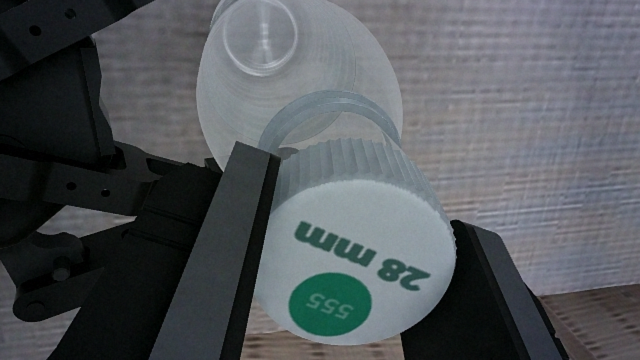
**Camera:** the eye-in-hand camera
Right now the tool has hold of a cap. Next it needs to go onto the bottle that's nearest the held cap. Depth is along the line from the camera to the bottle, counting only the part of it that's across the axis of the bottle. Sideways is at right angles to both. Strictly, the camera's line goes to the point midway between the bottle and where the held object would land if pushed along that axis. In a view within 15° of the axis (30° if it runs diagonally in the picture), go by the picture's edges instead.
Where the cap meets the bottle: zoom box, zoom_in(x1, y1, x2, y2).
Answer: zoom_in(230, 80, 490, 340)
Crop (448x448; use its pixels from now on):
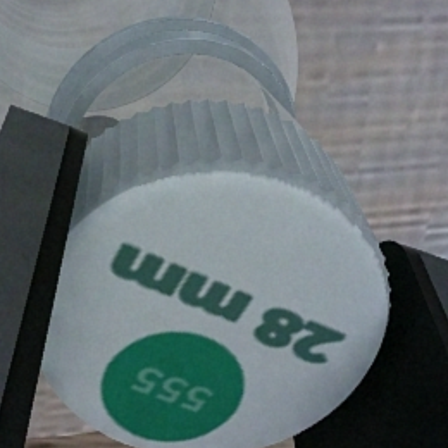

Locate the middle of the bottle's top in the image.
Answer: x=205, y=209

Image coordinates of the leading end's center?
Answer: x=198, y=245

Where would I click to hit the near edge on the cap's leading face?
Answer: x=130, y=113

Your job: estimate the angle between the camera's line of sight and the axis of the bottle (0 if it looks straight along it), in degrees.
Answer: 32

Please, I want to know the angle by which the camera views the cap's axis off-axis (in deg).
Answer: 33

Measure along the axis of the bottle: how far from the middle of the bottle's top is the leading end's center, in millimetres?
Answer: 5 mm

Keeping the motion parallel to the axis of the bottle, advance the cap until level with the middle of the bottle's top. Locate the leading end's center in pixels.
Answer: x=186, y=220

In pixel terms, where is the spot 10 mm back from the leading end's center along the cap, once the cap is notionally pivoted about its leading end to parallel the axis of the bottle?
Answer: x=227, y=304

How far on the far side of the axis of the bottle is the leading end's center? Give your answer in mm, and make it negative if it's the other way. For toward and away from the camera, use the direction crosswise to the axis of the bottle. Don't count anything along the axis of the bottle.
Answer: 0
